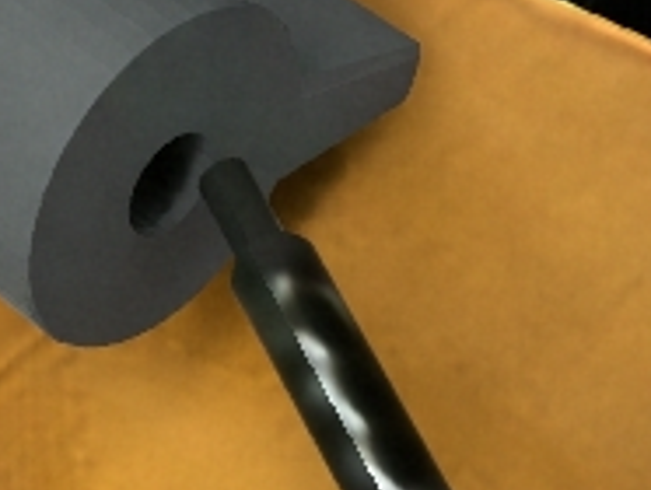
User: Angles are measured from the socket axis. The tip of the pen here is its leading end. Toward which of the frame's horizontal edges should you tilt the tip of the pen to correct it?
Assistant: Toward the bottom edge
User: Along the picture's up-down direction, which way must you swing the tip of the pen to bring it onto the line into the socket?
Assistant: Downward
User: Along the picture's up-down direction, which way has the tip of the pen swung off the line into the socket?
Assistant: Upward
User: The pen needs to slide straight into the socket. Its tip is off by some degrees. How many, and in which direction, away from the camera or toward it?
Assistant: 7 degrees, away from the camera.
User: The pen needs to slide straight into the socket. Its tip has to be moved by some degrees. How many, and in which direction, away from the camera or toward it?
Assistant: 7 degrees, toward the camera.
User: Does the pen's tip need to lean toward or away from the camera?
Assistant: It needs to lean toward the camera.
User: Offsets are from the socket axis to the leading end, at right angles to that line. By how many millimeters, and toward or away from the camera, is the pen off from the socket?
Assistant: 2 mm away from the camera.
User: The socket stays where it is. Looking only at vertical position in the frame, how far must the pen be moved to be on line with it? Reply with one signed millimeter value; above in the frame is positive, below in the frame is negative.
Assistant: -4 mm
